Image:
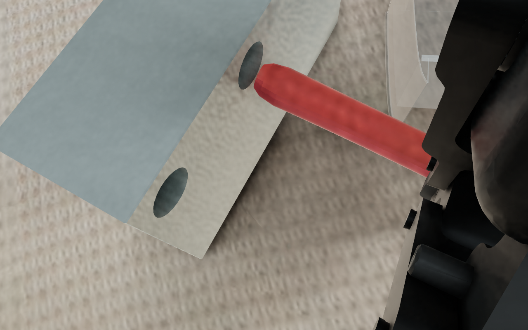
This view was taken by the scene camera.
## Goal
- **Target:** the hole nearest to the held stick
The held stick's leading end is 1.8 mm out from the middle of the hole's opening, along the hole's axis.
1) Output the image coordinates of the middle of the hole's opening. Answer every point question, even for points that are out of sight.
(251, 66)

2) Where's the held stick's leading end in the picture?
(258, 75)

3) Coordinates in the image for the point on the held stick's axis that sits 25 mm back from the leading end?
(320, 106)

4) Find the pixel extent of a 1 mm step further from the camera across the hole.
1.0

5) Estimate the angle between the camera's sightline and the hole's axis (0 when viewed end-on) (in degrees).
69°

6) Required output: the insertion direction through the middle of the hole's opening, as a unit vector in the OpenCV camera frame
[-0.88, -0.42, 0.23]

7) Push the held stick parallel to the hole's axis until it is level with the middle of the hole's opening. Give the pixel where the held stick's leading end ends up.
(254, 74)

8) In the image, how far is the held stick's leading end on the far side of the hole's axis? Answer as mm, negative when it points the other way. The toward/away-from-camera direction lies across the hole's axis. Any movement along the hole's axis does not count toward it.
6.0

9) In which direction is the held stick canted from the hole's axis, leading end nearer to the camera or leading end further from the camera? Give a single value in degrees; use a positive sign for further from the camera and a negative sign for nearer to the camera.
-11

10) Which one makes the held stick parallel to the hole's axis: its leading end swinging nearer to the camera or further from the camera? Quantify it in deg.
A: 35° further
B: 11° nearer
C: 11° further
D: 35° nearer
C

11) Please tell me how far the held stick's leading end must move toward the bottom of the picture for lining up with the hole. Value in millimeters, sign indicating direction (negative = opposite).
-2.1

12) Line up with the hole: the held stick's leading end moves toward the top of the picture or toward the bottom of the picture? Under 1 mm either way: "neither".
Up

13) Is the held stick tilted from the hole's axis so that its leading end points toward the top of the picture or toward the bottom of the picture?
Up

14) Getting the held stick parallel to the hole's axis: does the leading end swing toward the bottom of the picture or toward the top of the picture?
Down
